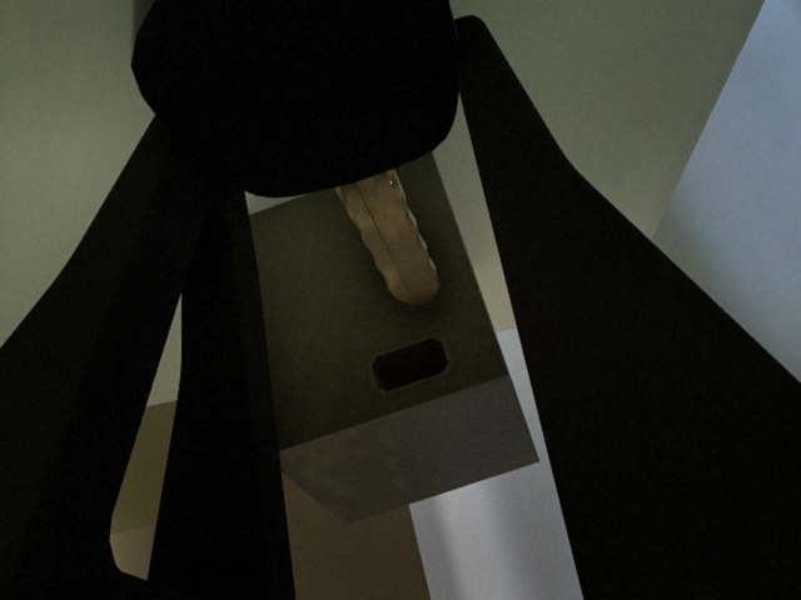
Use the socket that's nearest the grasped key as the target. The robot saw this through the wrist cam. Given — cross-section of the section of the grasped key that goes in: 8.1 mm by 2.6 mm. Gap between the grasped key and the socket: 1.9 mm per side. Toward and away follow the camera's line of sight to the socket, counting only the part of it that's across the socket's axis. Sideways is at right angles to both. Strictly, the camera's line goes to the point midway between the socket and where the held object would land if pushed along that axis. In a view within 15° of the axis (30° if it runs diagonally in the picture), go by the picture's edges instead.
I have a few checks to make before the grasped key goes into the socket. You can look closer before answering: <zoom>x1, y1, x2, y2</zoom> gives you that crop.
<zoom>280, 190, 560, 470</zoom>
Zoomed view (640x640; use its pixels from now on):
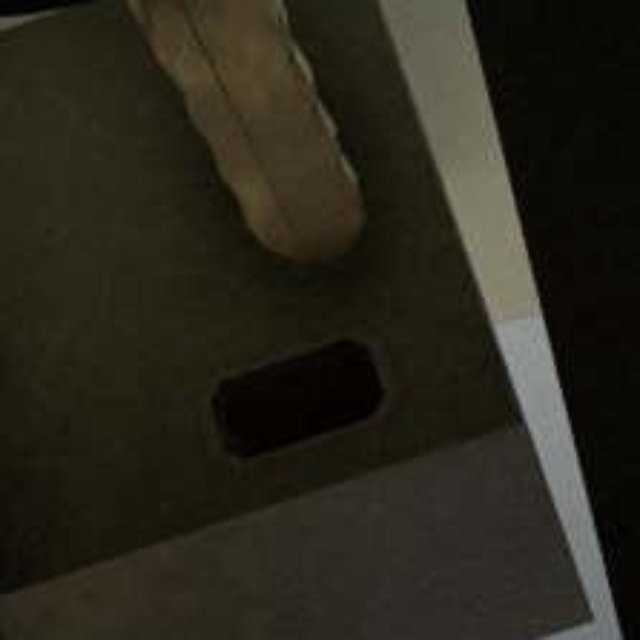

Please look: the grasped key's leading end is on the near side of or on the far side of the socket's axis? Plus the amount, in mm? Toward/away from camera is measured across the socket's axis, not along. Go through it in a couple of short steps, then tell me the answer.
Leading end at (325, 250), socket at (296, 398)
Gap along the axis ≈ 1.8 mm
Pushed straight in, it lands at (330, 261)
Its miss has a component of 105.9 px to the far side
Scale that way ≈ 12.53 px/mm
Offset = 105.9 / 12.53 = 8.5 mm
Answer: far side, 8.5 mm

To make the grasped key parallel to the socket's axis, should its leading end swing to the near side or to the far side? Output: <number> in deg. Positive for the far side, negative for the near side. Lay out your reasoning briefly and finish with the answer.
If it were straight, the grasped key would be seen about 29° from end-on
It's seen about 31° from end-on
Its tail end leans 31 - 29 = 2° to the far side, so its leading end points to the near side
Answer: 2

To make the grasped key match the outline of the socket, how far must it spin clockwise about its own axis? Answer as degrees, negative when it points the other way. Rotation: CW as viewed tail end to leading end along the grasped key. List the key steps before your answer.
Across its leading end, its midline runs from (295, 258) to (355, 242)
Matched to the socket, that would run from (296, 260) to (355, 240)
So it's rolled about 4° clockwise
Answer: -4

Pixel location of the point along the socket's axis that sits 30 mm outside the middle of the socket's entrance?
(180, 200)

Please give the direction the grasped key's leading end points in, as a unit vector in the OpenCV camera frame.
[0.24, 0.47, 0.85]

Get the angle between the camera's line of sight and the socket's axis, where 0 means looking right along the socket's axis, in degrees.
26°

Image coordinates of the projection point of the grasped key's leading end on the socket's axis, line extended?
(290, 389)
